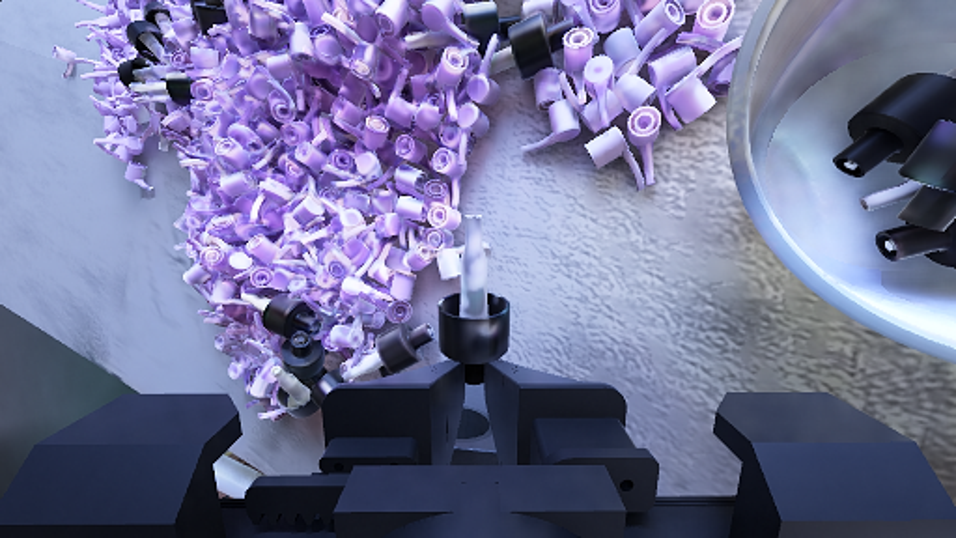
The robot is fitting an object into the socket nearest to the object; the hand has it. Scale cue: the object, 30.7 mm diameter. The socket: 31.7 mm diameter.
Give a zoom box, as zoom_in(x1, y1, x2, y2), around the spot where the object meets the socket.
zoom_in(280, 110, 660, 490)
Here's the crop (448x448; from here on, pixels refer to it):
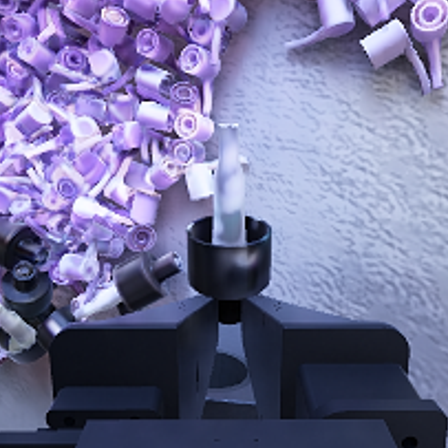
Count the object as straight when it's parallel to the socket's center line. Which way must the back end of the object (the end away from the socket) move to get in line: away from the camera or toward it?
Away from the camera
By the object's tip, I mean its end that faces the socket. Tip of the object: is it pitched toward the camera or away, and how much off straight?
Away, 14°
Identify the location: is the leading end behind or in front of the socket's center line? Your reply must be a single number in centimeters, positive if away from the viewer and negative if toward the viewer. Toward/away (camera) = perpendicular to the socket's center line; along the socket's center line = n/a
-1.62
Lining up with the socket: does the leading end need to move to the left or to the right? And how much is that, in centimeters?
0.49 cm left
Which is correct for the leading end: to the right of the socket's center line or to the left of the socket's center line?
right
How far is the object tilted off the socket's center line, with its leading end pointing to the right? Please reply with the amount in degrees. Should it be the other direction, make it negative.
6
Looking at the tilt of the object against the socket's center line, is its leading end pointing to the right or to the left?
right
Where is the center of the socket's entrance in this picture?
[211, 367]
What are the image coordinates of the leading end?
[229, 314]
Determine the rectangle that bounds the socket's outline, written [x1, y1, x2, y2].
[174, 350, 247, 388]
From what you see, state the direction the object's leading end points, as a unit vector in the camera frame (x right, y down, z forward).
[0.00, 0.96, 0.29]
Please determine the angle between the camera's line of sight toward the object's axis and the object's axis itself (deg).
56
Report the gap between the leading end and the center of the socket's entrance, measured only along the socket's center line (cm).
3.00
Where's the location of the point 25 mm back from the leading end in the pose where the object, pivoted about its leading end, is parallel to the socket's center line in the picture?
[236, 249]
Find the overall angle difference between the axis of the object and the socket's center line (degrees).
15
